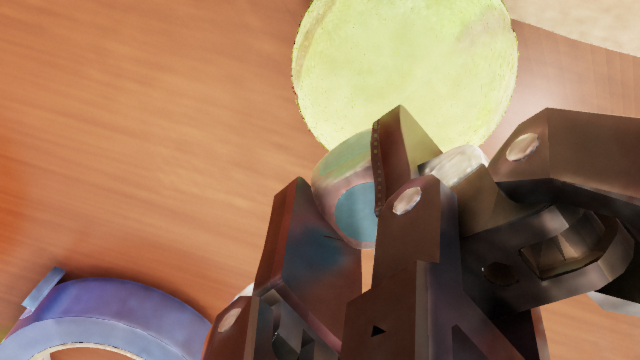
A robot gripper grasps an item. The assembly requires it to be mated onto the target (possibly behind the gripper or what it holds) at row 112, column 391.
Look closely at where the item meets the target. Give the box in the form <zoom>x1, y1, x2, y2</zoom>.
<zoom>280, 10, 510, 240</zoom>
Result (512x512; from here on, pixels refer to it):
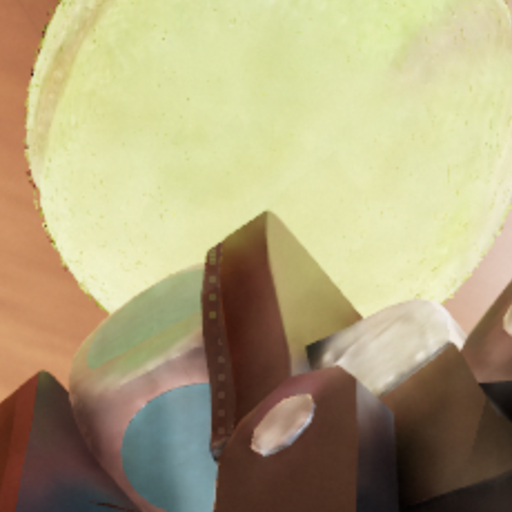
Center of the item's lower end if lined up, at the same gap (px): (227,331)
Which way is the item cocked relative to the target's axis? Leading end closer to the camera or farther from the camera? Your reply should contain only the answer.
Farther
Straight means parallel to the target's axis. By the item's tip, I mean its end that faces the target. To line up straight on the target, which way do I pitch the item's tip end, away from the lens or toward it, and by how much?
Toward the lens, 5°
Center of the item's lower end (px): (209,345)
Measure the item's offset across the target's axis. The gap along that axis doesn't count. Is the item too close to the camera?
No.
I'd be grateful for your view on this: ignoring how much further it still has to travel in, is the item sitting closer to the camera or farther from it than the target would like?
farther
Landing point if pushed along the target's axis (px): (232,242)
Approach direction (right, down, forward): [0.17, -0.51, 0.84]
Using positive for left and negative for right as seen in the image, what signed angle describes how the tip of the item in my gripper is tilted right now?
4°
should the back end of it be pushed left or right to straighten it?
left
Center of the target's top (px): (248,228)
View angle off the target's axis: 26°
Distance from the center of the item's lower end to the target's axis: 3 mm
